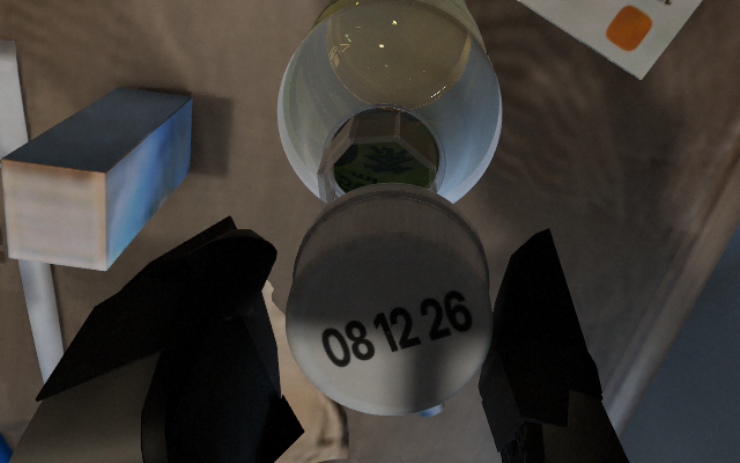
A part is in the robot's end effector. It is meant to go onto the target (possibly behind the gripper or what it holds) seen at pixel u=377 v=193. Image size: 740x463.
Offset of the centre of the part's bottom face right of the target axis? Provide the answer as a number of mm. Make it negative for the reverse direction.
+3.9
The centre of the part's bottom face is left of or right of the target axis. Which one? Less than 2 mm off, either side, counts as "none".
Right
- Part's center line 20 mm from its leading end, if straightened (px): [387, 335]
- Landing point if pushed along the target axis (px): [395, 197]
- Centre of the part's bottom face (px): [391, 270]
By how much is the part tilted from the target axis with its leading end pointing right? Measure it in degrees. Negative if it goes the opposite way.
0
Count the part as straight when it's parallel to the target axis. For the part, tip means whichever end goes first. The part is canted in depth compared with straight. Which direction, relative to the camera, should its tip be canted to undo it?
Toward the camera
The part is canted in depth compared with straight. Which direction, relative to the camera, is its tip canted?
Away from the camera
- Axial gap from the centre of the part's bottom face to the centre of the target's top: 32.8 mm
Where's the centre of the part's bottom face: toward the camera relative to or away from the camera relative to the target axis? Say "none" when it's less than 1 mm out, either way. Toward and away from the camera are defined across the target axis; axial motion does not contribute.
none
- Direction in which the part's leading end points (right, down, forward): [0.05, -0.37, 0.93]
